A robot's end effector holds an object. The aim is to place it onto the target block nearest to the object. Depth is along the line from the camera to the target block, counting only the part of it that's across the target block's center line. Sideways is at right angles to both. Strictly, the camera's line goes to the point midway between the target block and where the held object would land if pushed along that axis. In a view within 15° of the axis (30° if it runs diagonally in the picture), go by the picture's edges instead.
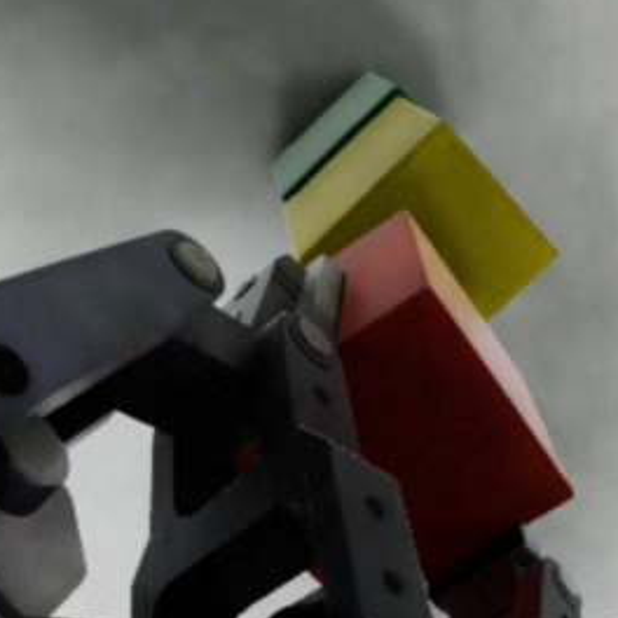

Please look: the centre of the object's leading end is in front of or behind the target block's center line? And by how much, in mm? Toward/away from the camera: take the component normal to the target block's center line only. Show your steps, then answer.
Leading end at [376, 353], target block at [434, 257]
Gap along the axis ≈ 20.8 mm
Pushed straight on, it lands at [360, 317]
Its miss has a component of 12.9 px away from the viewer
Scale that way ≈ 3.59 px/mm
Offset = 12.9 / 3.59 = 3.6 mm
=> Behind, 3.6 mm

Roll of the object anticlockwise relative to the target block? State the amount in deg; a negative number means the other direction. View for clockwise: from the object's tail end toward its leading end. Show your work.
Across its leading end, its midline runs from [291, 408] to [466, 294]
Matched to the target block, that would run from [300, 418] to [457, 283]
So it's rolled about 8° clockwise
=> -8

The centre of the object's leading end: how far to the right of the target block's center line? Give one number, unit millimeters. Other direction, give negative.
-23.8

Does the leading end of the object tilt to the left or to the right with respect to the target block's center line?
Right

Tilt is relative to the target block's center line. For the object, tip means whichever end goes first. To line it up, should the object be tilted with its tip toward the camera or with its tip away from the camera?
Tilt it 6° with its tip toward the camera.

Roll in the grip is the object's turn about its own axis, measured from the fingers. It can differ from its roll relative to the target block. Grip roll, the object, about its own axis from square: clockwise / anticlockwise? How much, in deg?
Clockwise, 7°
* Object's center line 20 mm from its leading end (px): [379, 395]
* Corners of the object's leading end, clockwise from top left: [224, 332], [404, 206], [521, 374], [352, 477]
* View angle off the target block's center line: 25°
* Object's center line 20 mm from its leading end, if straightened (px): [395, 397]
